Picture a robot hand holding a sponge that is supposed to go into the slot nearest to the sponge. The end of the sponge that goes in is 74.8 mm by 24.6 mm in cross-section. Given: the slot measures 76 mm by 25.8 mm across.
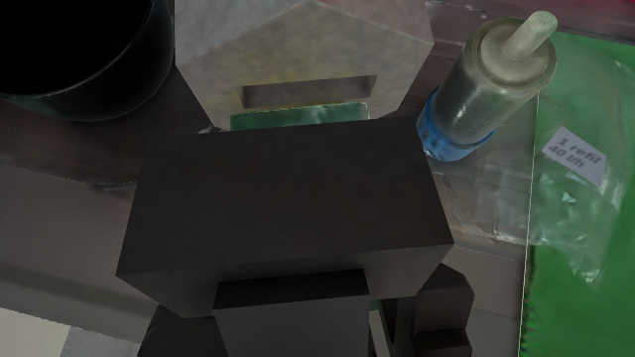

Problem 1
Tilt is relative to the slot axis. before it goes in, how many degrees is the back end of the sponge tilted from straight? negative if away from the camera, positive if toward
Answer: -14°
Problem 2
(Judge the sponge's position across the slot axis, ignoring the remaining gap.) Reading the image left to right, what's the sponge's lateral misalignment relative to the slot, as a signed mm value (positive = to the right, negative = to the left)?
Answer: -6.4 mm
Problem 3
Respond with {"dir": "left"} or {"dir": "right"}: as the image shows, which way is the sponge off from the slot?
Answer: {"dir": "left"}
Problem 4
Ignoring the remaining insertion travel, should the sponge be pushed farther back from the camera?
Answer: No.
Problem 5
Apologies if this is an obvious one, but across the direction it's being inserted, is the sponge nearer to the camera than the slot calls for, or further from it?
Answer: further
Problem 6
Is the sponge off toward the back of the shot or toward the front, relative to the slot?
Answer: Toward the back
